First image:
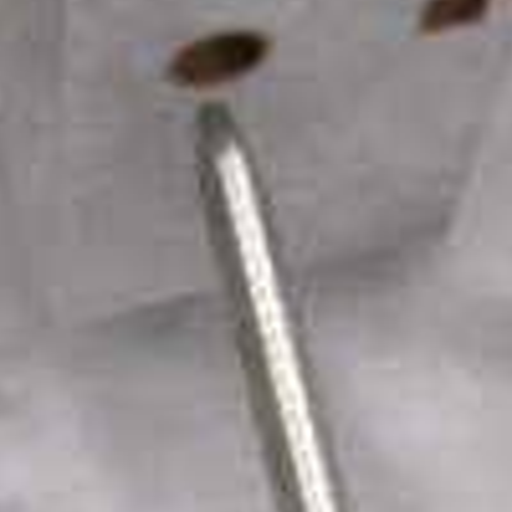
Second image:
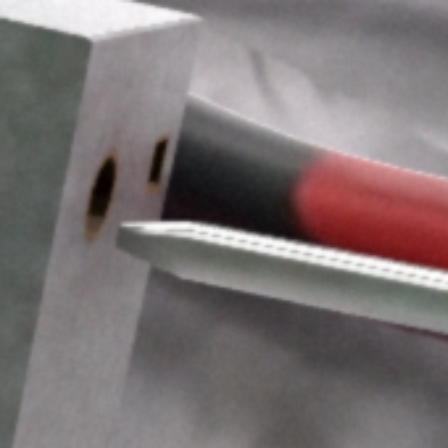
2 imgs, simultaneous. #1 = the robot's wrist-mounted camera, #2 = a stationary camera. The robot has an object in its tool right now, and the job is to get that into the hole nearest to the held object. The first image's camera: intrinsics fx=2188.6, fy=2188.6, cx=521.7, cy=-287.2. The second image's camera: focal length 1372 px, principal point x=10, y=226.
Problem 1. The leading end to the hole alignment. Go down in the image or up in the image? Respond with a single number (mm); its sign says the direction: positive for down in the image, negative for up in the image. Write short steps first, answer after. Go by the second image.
Leading end at x=120, y=235, hole at x=101, y=195
Gap along the axis ≈ 2.7 mm
Pushed straight in, it lands at x=91, y=227
Its miss has a component of 34.0 px down in the image
Scale that way ≈ 11.36 px/mm
Offset = 34.0 / 11.36 = 3.0 mm
=> -3.0
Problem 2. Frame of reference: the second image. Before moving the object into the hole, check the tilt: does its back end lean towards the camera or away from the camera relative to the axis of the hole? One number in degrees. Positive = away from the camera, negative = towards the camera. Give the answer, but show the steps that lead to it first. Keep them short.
If it were straight, the object would be seen about 77° from end-on
It's seen about 74° from end-on
Its back end leans 77 - 74 = 3° towards the camera, so its leading end points away from the camera
=> -3
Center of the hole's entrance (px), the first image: x=219, y=58
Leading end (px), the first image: x=211, y=108
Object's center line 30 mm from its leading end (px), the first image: x=304, y=470
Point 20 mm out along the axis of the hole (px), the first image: x=287, y=294
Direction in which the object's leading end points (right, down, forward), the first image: [-0.30, -0.73, 0.61]
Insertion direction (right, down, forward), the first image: [-0.32, -0.78, 0.54]
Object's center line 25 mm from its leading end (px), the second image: x=412, y=295
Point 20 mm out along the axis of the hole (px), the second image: x=325, y=254
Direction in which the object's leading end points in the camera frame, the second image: [-0.92, -0.19, 0.35]
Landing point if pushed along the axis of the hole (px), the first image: x=202, y=79
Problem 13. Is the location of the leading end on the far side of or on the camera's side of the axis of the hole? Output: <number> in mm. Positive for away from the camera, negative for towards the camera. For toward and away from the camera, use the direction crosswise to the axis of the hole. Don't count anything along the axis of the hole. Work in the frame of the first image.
2.5
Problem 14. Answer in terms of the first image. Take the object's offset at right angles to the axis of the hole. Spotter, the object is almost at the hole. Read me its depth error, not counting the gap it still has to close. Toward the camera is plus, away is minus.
-2.5 mm
